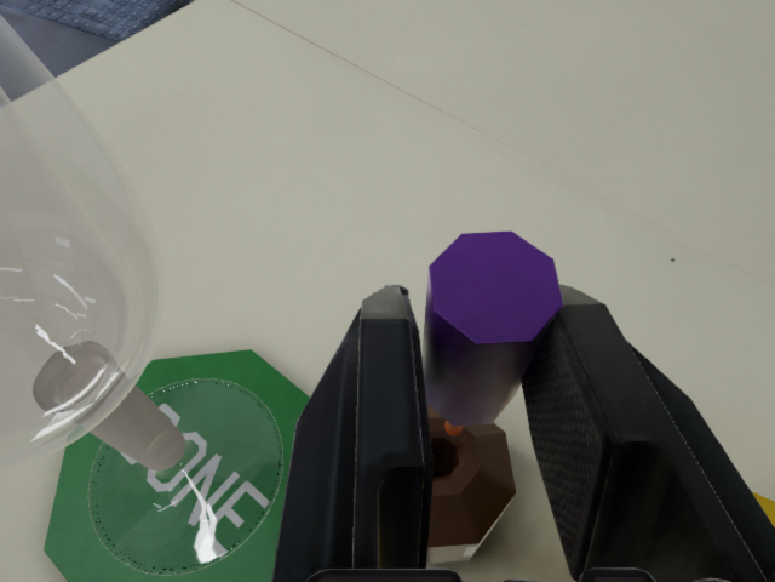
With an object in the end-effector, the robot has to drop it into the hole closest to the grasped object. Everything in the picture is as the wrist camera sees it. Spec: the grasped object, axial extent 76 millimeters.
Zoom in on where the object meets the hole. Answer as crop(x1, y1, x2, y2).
crop(380, 380, 510, 510)
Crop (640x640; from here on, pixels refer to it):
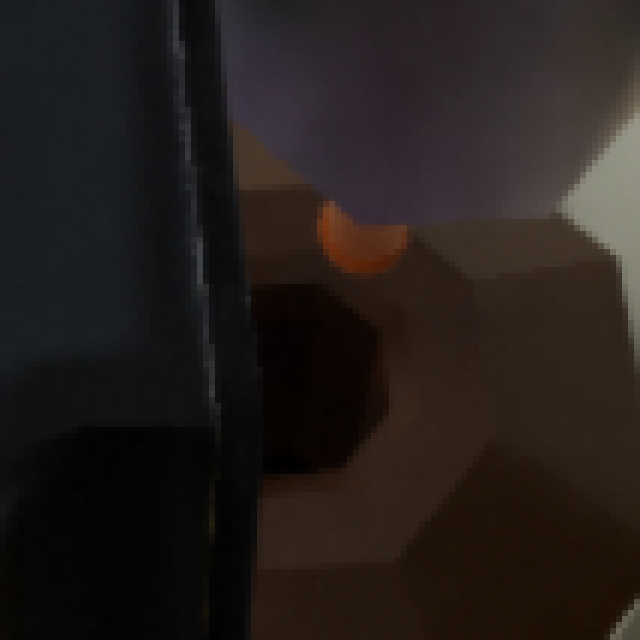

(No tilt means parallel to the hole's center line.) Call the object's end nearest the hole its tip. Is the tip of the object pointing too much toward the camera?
No

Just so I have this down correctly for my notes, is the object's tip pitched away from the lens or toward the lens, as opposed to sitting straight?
Away

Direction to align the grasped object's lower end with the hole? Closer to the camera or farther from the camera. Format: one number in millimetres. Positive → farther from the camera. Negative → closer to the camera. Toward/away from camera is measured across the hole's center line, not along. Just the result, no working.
-2.2

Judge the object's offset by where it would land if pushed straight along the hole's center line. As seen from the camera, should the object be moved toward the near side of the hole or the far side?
near

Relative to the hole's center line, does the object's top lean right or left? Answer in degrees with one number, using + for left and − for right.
-2

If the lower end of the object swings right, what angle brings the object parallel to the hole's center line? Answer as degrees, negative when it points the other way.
2
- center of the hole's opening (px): (291, 370)
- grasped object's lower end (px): (360, 241)
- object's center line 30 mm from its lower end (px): (414, 56)
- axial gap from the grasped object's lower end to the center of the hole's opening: 17.6 mm
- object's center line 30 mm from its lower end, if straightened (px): (400, 12)
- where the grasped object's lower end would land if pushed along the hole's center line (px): (342, 342)
